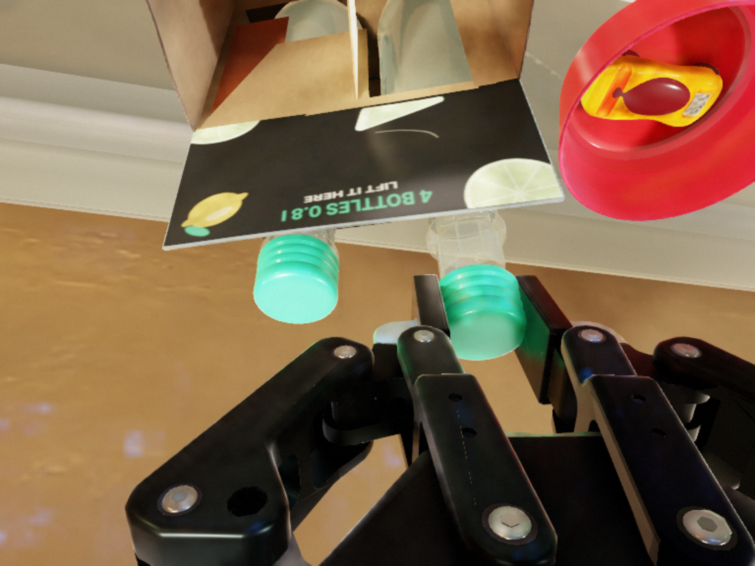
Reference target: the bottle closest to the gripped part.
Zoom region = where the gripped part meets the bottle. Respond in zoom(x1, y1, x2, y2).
zoom(400, 240, 530, 370)
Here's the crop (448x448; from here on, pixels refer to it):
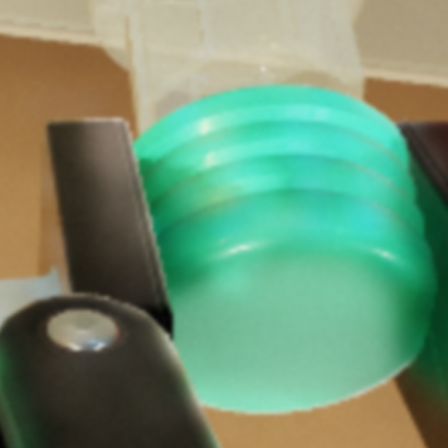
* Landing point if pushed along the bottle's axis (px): (252, 144)
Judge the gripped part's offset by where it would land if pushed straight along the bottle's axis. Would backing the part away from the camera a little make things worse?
Yes
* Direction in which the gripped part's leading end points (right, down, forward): [-0.01, -0.76, 0.65]
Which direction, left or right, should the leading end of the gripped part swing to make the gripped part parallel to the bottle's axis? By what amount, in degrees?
Left, 1°
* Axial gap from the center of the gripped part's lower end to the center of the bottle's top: 3.8 mm
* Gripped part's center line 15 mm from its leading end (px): (281, 317)
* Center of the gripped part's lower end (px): (258, 177)
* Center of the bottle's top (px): (250, 119)
